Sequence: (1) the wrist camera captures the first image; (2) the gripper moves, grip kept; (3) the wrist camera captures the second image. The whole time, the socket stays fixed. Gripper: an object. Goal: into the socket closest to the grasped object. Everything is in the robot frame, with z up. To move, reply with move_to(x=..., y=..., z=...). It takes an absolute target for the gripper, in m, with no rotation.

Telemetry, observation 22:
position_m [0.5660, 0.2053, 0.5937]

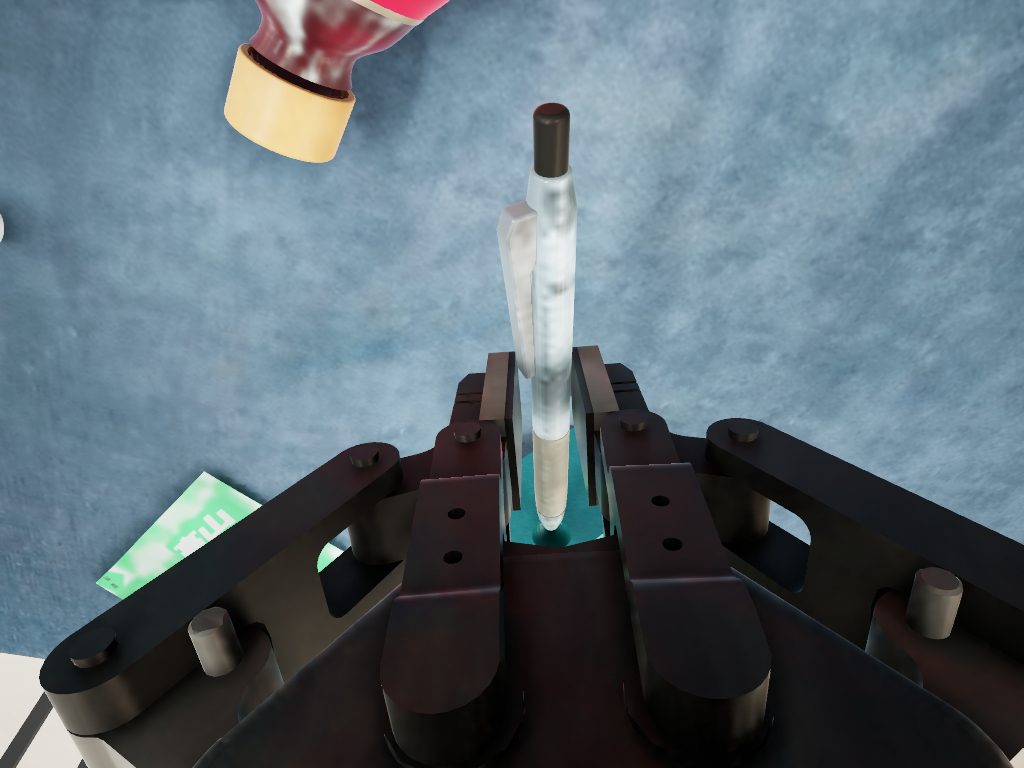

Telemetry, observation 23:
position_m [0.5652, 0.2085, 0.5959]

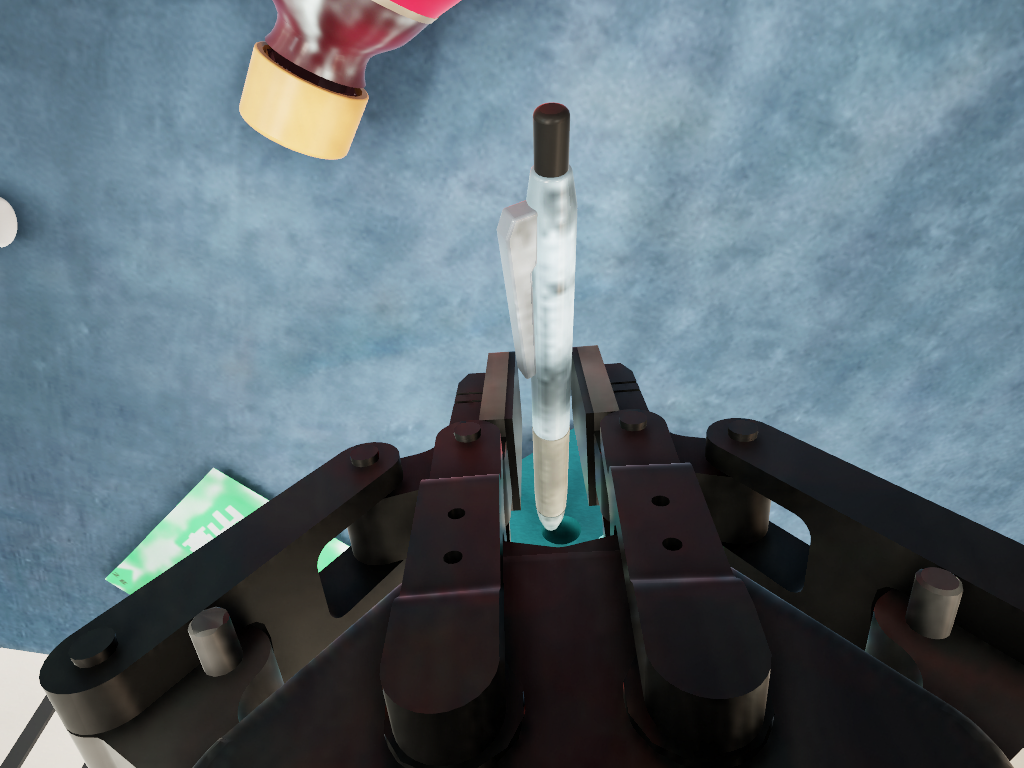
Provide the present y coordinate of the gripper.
0.2085
